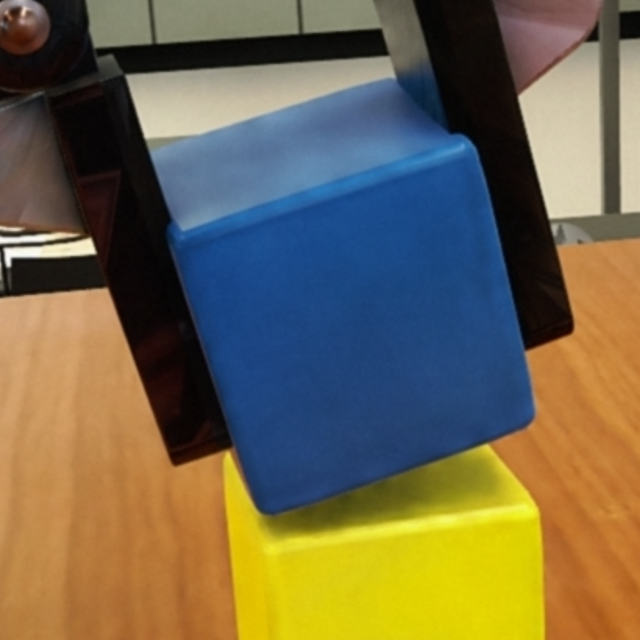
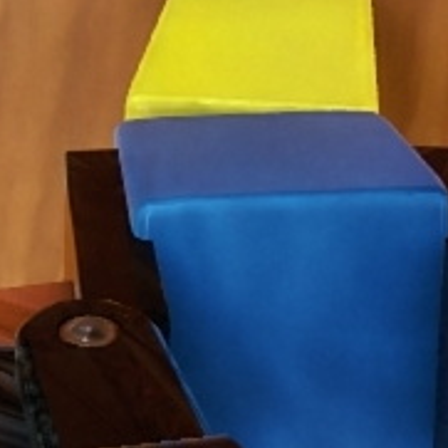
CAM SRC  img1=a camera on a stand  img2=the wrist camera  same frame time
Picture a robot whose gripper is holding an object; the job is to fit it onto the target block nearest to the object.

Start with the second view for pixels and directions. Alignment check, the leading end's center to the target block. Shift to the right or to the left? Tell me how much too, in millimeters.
0 mm
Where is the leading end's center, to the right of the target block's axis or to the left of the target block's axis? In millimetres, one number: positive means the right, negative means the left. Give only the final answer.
0
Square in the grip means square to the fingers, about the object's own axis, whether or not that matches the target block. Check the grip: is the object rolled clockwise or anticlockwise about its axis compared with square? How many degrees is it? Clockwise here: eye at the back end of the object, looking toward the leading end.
Anticlockwise, 2°
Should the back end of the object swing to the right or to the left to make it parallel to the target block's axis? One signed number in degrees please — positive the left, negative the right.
+11
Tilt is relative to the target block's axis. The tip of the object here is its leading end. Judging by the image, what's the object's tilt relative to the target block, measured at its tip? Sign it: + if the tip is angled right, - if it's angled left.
-11°
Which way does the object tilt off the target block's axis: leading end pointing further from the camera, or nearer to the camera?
Further
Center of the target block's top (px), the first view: (373, 471)
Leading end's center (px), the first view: (368, 418)
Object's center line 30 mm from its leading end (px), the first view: (295, 154)
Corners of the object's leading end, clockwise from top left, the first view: (209, 409), (460, 325), (548, 429), (260, 528)
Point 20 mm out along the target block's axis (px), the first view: (362, 292)
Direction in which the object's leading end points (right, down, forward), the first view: [0.23, 0.87, 0.44]
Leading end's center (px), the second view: (244, 239)
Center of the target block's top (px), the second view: (246, 221)
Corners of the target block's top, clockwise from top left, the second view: (122, 96), (380, 108), (366, 343), (121, 326)
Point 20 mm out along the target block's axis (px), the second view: (234, 295)
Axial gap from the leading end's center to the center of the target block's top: 6 mm
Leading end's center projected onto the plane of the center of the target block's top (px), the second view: (248, 218)
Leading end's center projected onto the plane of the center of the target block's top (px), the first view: (372, 473)
